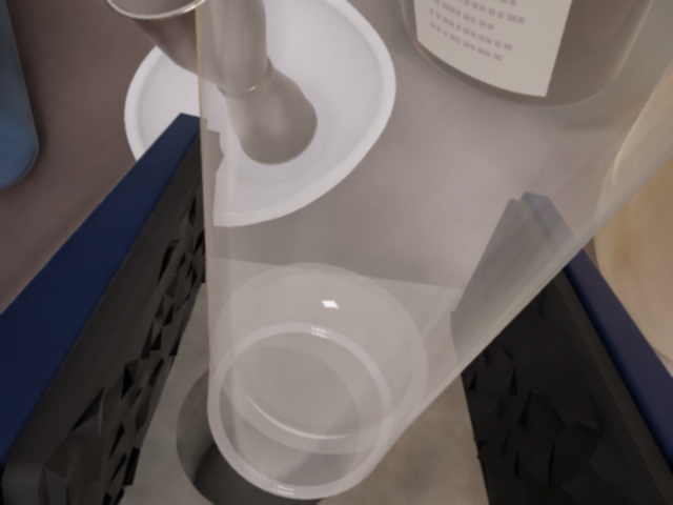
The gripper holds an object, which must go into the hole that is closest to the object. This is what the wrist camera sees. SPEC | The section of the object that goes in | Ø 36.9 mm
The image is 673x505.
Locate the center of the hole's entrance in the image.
(269, 422)

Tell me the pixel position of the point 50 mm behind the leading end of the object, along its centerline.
(376, 207)

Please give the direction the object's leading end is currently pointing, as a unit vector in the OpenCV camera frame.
[-0.22, 0.66, 0.72]

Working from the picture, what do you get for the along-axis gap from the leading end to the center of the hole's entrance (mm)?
19.5 mm

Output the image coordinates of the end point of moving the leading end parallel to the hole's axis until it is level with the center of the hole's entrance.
(297, 450)

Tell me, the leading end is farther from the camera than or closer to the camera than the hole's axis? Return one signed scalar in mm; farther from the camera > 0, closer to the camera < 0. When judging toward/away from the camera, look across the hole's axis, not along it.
-6.0

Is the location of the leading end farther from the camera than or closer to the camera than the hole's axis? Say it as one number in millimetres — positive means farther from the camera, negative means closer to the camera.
-6.0

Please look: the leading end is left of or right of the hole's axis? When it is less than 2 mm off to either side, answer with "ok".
right

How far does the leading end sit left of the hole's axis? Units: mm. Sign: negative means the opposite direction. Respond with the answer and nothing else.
-6.2

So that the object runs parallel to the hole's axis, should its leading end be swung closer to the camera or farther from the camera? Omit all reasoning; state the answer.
closer

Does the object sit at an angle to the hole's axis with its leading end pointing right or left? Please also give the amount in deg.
left, 7 deg

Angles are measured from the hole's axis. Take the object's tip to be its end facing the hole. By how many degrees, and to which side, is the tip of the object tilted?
7° to the left
